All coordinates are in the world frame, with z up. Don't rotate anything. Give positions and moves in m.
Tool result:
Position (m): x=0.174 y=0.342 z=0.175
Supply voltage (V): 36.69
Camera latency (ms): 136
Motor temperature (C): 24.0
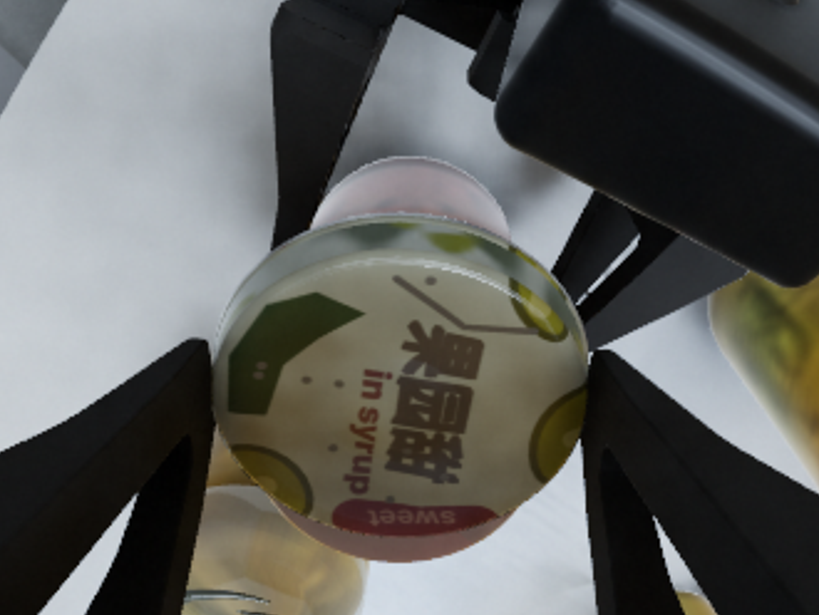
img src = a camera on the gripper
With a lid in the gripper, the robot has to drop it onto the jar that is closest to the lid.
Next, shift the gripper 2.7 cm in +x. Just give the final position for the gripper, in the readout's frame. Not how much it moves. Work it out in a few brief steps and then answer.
Now at x=0.174 y=0.342 z=0.175
Move by x=0.027 y=0.000 z=0.000
x: 0.174 + 0.027 = 0.201
y: 0.342 + 0.000 = 0.342
z: 0.175 + 0.000 = 0.175
Final answer: x=0.201 y=0.342 z=0.175
